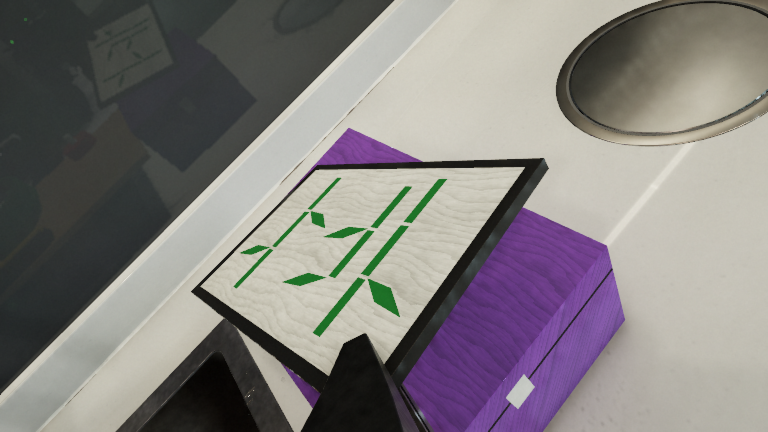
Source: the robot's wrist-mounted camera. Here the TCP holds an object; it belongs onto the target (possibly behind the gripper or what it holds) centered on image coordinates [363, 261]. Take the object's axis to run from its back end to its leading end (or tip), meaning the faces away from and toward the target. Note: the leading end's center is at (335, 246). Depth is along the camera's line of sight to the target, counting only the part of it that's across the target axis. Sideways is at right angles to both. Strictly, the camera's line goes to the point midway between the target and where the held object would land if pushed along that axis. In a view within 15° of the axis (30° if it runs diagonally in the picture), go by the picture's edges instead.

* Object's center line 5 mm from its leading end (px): (330, 240)
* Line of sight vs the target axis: 43 deg
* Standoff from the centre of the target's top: 41 mm
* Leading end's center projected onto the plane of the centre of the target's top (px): (373, 280)

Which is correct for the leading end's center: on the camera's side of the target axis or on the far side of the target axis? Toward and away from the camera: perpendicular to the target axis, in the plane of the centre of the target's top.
Camera's side

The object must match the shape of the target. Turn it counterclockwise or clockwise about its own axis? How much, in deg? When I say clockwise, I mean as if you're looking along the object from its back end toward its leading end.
12 deg clockwise

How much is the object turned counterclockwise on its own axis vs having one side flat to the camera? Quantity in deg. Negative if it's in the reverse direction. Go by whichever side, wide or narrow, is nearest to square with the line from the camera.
18

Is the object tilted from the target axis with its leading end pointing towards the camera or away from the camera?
Towards

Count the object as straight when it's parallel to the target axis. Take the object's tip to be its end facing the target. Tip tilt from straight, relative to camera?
15° toward the camera.

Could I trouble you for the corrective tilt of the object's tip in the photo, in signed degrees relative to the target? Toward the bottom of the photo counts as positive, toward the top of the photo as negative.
-7°

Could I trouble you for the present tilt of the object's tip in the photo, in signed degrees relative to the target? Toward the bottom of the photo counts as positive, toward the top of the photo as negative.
+7°
